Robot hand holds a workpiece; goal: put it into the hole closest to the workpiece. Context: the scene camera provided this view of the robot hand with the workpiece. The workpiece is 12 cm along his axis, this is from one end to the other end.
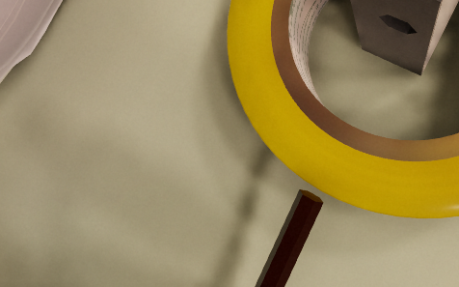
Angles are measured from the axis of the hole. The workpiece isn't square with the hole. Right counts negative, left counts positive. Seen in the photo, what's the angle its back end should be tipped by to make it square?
2°
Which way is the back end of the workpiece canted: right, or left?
It's canted right.
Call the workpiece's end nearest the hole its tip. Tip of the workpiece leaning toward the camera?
Yes
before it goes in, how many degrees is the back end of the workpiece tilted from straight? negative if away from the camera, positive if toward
-8°
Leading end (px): [311, 195]
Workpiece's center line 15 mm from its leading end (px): [289, 243]
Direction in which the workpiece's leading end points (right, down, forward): [0.41, -0.91, -0.03]
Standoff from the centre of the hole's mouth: 54.9 mm
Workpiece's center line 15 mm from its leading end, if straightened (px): [286, 244]
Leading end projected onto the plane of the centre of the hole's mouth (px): [398, 25]
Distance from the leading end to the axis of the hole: 0.3 mm
